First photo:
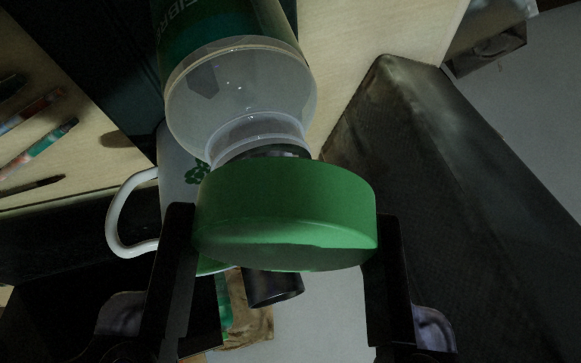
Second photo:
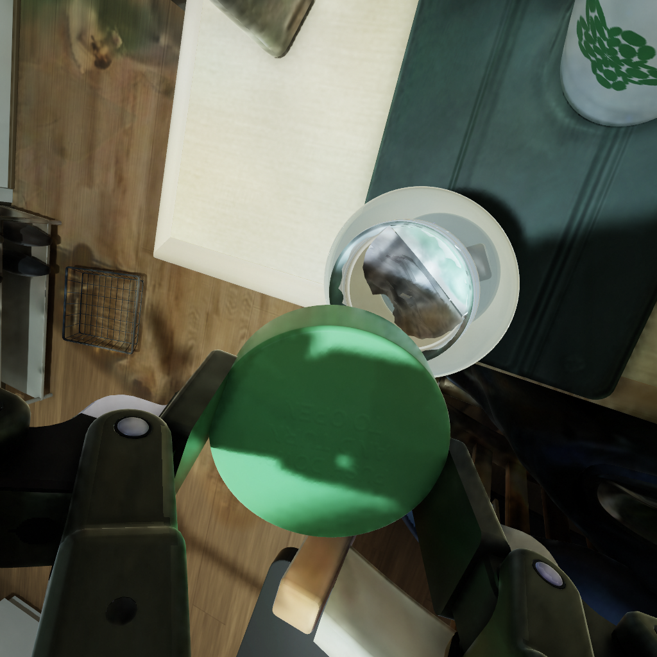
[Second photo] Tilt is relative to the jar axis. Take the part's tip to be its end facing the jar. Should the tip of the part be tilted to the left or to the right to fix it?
The tip should be tilted to the right.
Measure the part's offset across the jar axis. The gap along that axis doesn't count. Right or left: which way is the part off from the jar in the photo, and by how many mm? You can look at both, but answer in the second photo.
Left, 12.9 mm
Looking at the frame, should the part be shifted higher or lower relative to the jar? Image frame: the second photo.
Higher
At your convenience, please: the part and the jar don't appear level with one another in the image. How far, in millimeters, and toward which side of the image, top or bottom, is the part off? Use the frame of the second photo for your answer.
Toward the bottom, 29.6 mm
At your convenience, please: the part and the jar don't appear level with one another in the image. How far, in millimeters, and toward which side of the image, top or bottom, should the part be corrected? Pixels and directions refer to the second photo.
Toward the top, 29.6 mm
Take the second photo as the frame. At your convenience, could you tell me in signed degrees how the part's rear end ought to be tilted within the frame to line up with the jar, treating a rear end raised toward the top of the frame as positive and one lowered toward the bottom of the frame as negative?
+7°
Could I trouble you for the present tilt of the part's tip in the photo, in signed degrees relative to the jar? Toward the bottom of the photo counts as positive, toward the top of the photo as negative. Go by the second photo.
-7°
